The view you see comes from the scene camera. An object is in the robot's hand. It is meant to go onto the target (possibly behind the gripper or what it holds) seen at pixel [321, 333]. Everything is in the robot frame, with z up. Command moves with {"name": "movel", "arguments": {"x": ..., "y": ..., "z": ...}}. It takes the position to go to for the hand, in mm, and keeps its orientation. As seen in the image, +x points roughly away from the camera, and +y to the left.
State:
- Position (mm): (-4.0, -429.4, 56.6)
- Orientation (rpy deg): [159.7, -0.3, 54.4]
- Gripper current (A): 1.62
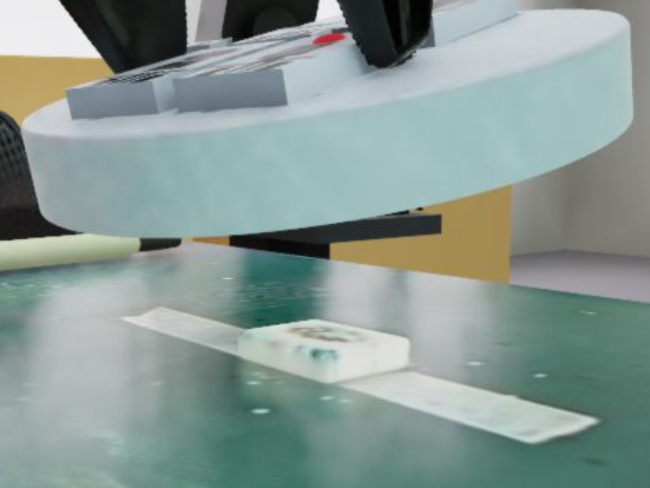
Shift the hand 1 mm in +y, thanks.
{"name": "movel", "arguments": {"x": -4.0, "y": -428.4, "z": 56.6}}
